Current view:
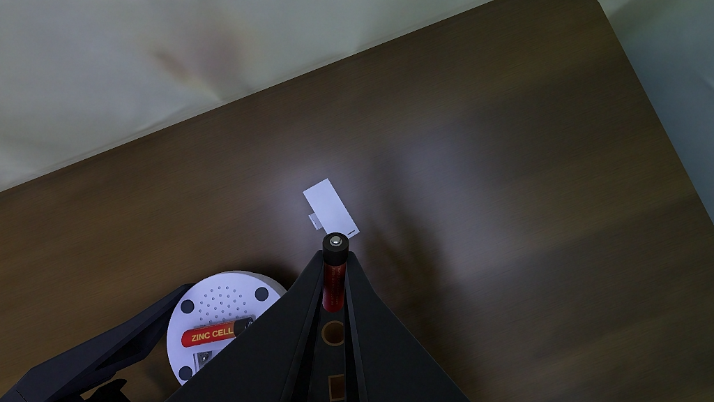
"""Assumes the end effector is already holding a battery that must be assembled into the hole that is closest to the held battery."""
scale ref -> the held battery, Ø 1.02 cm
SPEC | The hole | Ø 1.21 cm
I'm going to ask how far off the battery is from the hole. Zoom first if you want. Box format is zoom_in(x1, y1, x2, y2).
zoom_in(260, 210, 410, 360)
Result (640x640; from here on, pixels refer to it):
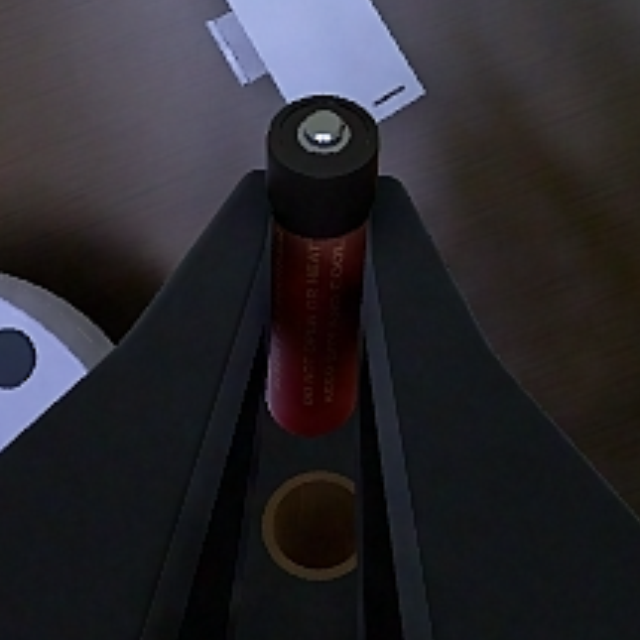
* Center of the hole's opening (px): x=319, y=523
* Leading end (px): x=311, y=396
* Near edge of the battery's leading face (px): x=308, y=439
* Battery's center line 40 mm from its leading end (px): x=322, y=157
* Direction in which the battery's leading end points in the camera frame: [-0.08, 0.79, 0.61]
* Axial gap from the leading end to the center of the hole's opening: 28 mm
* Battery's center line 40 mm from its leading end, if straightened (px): x=331, y=116
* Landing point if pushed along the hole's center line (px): x=301, y=545

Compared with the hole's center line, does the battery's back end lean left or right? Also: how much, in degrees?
Left, 1°

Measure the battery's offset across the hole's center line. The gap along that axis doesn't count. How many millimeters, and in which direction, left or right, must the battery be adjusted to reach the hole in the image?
2 mm, right

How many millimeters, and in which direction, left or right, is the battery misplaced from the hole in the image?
2 mm, left

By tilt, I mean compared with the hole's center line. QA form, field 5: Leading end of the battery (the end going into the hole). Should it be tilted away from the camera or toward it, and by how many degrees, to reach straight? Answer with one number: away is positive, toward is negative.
-8°

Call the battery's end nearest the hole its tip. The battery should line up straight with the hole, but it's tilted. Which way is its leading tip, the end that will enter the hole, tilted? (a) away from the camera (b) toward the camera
a

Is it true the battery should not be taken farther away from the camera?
No

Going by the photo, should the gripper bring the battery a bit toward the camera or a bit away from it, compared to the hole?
A bit away from the camera, 3 mm.
